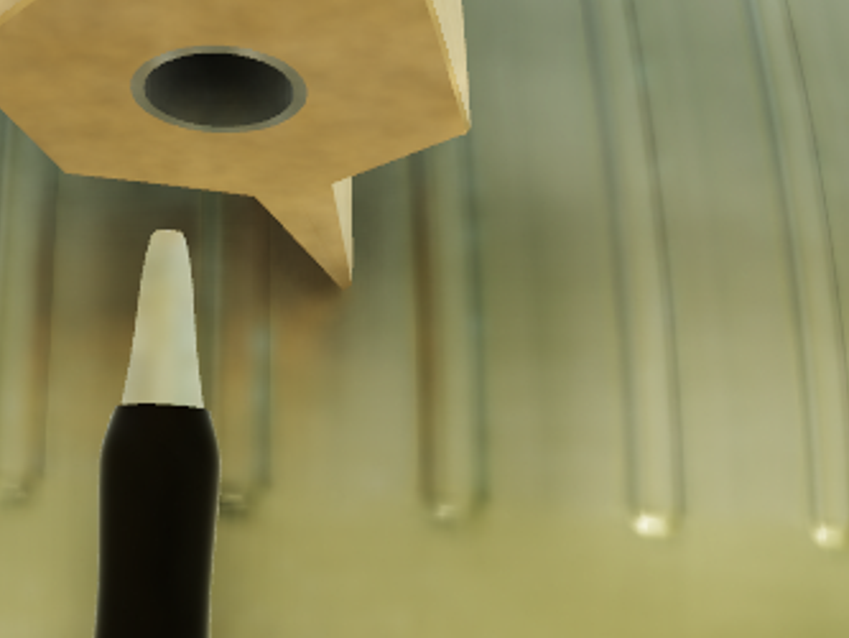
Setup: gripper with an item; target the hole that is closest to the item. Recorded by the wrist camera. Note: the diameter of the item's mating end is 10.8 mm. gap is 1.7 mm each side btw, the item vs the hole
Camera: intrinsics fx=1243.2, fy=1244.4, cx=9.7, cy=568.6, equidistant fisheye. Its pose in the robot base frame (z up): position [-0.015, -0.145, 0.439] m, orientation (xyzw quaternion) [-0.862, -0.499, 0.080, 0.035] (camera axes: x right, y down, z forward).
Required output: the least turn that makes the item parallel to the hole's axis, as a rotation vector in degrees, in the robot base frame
[-5, -7, -1]
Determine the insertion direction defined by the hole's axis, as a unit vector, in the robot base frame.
[-0.83, 0.56, 0.00]
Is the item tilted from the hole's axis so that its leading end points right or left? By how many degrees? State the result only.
0.9° left
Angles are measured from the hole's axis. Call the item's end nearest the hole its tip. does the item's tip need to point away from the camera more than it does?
yes
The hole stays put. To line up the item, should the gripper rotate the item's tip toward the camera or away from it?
Rotate the tip 8.9° away from the camera.
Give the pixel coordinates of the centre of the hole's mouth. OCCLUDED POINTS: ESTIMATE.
(218, 91)
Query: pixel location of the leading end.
(168, 233)
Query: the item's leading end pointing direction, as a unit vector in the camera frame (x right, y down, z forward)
[0.05, -1.00, -0.02]
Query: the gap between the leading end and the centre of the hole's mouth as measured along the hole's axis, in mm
15.2
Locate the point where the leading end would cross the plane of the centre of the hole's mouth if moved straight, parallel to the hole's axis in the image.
(174, 87)
